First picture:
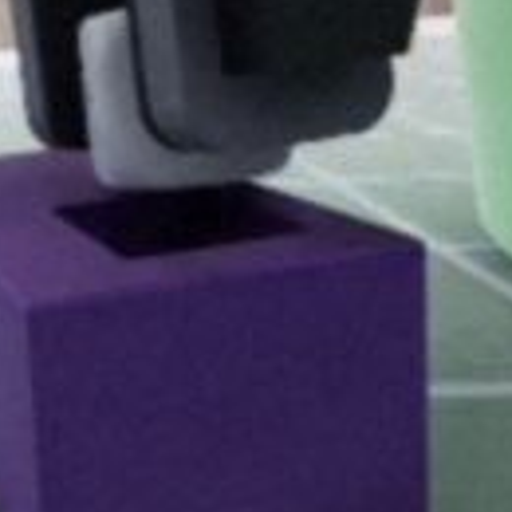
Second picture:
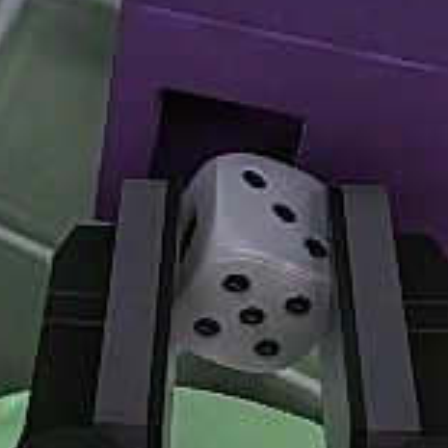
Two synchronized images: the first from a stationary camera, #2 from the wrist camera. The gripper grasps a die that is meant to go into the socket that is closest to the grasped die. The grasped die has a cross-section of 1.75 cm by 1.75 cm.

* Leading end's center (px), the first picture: (187, 177)
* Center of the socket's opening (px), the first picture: (170, 218)
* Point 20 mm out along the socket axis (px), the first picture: (160, 9)
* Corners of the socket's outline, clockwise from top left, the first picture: (46, 208), (204, 185), (320, 230), (125, 260)
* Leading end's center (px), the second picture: (250, 209)
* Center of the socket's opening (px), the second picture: (221, 160)
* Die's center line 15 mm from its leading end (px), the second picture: (252, 301)
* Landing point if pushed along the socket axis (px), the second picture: (253, 196)
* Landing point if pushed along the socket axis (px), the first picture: (188, 200)

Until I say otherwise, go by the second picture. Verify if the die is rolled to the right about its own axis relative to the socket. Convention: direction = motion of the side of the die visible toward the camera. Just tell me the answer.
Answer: Yes

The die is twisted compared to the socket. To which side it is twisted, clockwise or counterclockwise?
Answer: Clockwise

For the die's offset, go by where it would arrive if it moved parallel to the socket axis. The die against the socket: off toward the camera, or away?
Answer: away

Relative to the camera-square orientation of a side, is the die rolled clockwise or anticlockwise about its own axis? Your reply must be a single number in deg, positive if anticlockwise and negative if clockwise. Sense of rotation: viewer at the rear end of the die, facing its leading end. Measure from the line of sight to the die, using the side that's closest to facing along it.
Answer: -27

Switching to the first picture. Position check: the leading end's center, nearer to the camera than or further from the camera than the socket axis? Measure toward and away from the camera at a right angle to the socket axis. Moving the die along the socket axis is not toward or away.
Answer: Further
